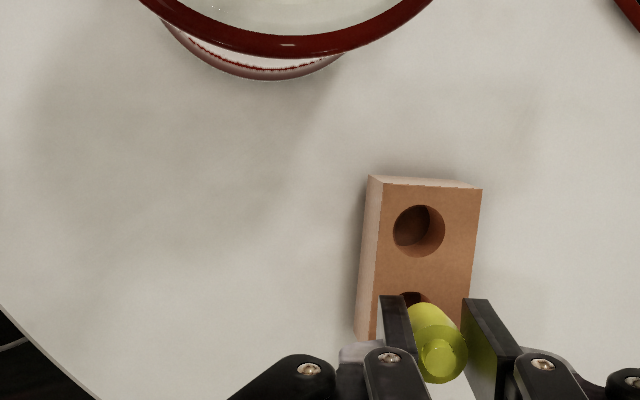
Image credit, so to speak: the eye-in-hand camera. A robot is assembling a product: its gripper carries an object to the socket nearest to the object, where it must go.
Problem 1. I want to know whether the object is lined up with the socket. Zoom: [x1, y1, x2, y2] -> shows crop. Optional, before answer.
[320, 200, 520, 400]
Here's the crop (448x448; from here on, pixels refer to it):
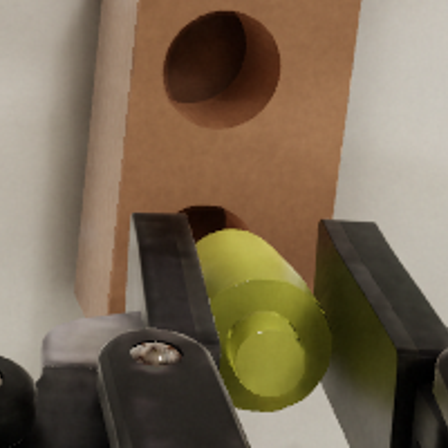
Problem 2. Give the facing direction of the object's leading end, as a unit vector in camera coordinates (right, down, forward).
[0.03, -0.13, 0.99]
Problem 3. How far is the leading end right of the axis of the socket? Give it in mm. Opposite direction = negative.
-2.3
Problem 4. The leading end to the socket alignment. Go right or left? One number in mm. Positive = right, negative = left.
2.3
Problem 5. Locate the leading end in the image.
(231, 279)
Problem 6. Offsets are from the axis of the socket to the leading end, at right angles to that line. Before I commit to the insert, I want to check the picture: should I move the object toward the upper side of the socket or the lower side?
Move it toward the lower side in the picture.
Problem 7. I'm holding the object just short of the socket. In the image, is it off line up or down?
up
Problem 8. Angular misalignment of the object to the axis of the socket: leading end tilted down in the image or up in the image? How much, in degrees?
3° down
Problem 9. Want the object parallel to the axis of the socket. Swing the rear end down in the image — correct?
yes
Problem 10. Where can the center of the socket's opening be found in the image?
(200, 262)
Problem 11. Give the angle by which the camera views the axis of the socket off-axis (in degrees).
28
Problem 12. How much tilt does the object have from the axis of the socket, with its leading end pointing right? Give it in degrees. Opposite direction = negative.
9
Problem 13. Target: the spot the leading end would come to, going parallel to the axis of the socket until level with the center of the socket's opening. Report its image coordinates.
(188, 226)
